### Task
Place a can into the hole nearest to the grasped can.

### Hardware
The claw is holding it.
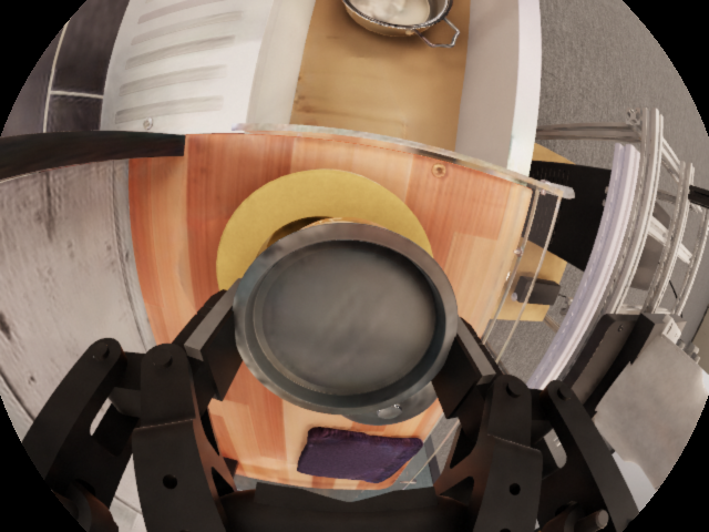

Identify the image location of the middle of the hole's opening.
[322, 289]

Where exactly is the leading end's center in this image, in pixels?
[344, 295]

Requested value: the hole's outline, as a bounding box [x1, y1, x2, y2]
[252, 216, 395, 345]

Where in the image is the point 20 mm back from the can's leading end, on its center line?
[344, 322]

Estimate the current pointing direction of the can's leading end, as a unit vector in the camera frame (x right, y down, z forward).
[-0.04, -0.32, 0.95]

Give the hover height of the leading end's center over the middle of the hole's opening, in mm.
15

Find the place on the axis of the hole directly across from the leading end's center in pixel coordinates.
[318, 306]

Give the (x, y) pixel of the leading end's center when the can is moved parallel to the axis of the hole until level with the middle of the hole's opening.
[344, 279]

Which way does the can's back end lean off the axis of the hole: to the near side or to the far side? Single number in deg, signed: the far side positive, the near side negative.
-3.3

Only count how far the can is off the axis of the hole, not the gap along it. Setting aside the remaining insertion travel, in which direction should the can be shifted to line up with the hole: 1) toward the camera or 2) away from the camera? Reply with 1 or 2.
2

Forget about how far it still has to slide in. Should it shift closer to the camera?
No
